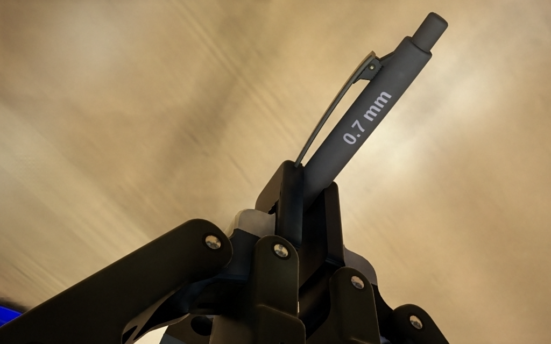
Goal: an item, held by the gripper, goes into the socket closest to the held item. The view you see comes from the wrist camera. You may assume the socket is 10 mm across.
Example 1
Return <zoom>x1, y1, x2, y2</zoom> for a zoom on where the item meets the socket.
<zoom>140, 244, 240, 344</zoom>
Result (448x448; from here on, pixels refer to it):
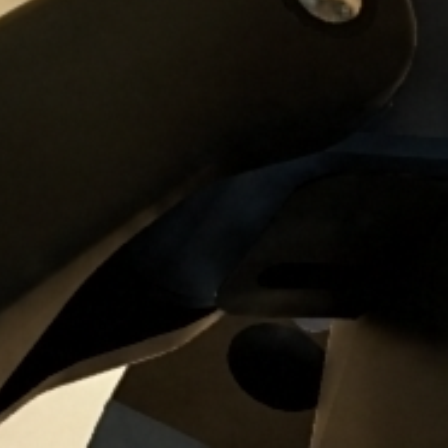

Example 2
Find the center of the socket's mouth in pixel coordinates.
(281, 366)

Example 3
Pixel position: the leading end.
(307, 314)

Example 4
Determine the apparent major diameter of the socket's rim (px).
112

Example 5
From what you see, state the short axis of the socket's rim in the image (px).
81

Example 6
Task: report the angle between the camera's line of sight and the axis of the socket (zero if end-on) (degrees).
46

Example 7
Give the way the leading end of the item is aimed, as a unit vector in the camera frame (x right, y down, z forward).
[-0.50, 0.71, 0.50]

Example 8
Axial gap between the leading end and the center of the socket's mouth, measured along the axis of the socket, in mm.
7 mm

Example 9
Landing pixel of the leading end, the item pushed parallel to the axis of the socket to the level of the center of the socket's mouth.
(282, 367)

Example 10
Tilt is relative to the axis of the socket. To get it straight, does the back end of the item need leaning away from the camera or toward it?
Away from the camera

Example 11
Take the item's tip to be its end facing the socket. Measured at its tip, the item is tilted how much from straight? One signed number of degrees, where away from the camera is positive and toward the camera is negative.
+4°

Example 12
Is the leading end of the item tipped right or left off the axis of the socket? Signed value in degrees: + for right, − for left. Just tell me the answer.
-8

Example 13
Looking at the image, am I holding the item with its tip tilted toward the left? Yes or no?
Yes
